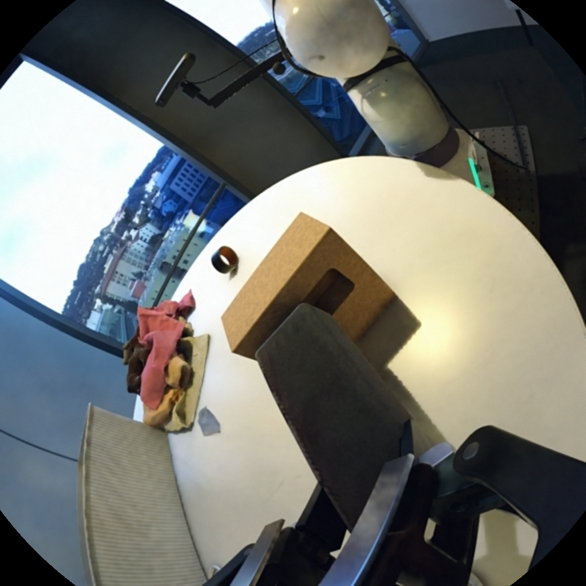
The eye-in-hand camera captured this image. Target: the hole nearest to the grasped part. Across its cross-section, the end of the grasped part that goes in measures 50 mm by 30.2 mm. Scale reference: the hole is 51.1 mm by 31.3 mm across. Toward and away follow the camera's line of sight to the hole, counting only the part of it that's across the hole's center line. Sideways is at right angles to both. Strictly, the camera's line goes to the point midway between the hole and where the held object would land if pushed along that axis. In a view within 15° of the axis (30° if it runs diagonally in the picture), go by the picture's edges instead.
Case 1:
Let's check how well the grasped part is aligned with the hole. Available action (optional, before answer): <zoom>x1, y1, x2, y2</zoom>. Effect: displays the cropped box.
<zoom>100, 250, 400, 550</zoom>
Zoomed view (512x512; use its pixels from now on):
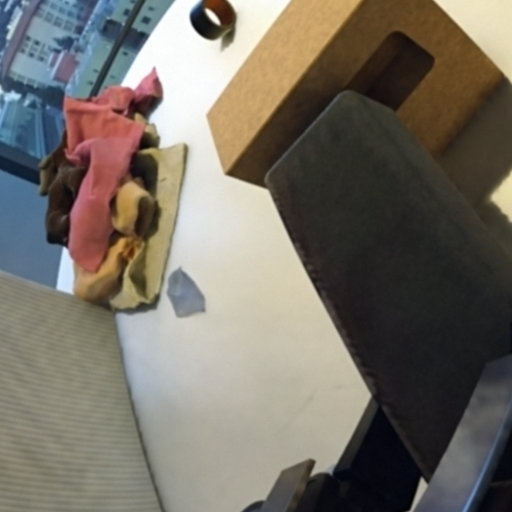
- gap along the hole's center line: 10.2 mm
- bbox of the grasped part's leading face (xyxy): [261, 84, 387, 187]
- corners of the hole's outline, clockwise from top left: (395, 24), (438, 60), (362, 151), (311, 126)
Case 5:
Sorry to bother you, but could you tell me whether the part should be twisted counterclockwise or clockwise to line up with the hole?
Clockwise
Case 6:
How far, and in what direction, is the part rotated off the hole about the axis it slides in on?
1.6 degrees counterclockwise
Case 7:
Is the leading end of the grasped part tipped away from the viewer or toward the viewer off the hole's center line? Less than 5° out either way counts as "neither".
toward
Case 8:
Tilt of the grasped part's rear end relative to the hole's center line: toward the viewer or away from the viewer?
away
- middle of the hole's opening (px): (377, 92)
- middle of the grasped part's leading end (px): (325, 141)
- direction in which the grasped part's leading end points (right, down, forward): [-0.42, -0.58, 0.70]
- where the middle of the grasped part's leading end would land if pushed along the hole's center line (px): (315, 126)
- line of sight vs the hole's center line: 44.8°
